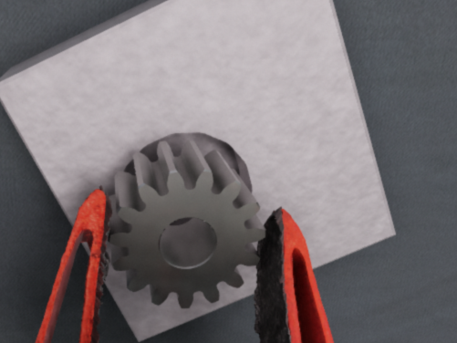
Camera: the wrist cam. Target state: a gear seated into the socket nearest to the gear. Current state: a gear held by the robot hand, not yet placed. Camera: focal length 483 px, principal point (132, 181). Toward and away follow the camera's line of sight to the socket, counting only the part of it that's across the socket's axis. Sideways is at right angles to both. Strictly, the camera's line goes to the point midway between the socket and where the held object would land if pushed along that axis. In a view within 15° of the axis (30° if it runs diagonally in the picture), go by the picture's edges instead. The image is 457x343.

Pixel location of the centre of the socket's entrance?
(184, 197)
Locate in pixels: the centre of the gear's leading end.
(174, 203)
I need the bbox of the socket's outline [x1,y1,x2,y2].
[116, 132, 250, 257]
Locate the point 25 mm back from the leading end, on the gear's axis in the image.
(187, 242)
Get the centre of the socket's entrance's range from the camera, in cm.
16.2 cm
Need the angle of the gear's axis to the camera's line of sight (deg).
26.0°
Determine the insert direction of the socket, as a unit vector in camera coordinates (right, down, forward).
[-0.07, -0.37, 0.93]
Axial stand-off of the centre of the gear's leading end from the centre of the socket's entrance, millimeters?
8.3 mm
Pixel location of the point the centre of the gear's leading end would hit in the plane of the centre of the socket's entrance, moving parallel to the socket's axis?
(171, 193)
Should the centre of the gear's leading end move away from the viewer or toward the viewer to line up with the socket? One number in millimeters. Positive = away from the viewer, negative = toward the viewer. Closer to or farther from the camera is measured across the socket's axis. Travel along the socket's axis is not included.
3.4
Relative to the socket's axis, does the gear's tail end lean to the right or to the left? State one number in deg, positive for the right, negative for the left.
-1.2
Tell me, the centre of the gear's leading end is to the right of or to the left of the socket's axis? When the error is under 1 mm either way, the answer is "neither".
left
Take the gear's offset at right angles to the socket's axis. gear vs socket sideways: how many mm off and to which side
3.7 mm, left
